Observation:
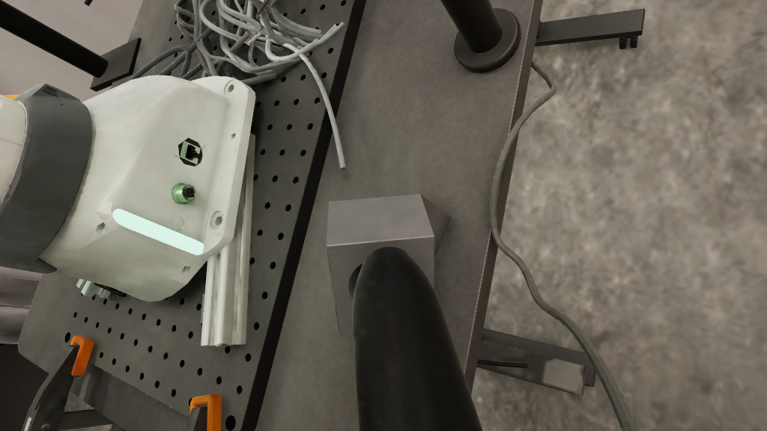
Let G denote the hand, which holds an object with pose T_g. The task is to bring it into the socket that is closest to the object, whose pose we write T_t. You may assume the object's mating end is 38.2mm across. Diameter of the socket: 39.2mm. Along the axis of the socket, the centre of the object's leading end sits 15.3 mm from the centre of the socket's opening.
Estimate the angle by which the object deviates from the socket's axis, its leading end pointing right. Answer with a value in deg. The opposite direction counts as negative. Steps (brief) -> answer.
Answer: Leading end at [387, 265]
50 mm back along its center line: [401, 342]
If it were straight, that would be at [398, 340]
The difference has a component of 3.1 px right
At about 2.51 px/mm, that's 3.1 / 2.51 = 1.2 mm
Its back end leans asin(1.2 / 50) = 1° that way, so its leading end points left
Final answer: -1

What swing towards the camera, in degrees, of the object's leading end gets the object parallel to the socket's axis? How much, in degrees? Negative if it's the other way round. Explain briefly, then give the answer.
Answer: If it were straight, the object would be seen about 37° from end-on
It's seen about 38° from end-on
Its back end leans 38 - 37 = 1° away from the camera, so its leading end points towards the camera
Final answer: -1

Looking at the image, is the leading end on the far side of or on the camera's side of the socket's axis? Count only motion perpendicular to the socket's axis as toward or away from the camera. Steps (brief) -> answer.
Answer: Leading end at [387, 265], socket at [383, 285]
Gap along the axis ≈ 15.3 mm
Pushed straight in, it lands at [384, 248]
Its miss has a component of 37.0 px towards the camera
Scale that way ≈ 1.48 px/mm
Offset = 37.0 / 1.48 = 25.0 mm
Final answer: Camera's side

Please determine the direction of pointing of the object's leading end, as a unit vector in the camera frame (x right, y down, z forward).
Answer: [-0.11, -0.52, 0.85]

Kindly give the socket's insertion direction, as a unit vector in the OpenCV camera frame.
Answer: [-0.08, -0.50, 0.86]

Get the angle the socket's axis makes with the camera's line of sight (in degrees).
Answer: 39

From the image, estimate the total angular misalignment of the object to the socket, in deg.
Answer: 2
